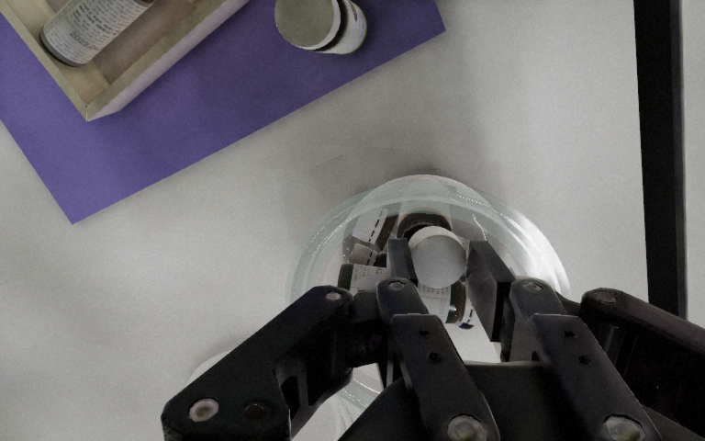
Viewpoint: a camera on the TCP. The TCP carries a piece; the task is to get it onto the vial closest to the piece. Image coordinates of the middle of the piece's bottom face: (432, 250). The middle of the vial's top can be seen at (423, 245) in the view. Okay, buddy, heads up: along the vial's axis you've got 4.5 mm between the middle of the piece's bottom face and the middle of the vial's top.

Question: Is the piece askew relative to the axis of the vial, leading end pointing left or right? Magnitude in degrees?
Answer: Left, 8.3 deg
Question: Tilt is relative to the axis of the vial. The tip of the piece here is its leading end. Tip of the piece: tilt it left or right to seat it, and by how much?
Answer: Right by 8.3°
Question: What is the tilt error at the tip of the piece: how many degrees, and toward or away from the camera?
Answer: 6.2° away from the camera
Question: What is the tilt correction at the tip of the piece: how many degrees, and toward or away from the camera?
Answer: 6.2° toward the camera
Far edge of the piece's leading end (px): (432, 275)
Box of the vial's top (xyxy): [401, 224, 446, 265]
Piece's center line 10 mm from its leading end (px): (436, 259)
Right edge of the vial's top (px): (446, 245)
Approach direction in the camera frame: [0.16, -0.34, 0.93]
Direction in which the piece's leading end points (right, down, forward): [0.02, -0.24, 0.97]
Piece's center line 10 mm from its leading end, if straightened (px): (432, 261)
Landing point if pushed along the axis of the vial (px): (432, 246)
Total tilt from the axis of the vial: 10.3 deg
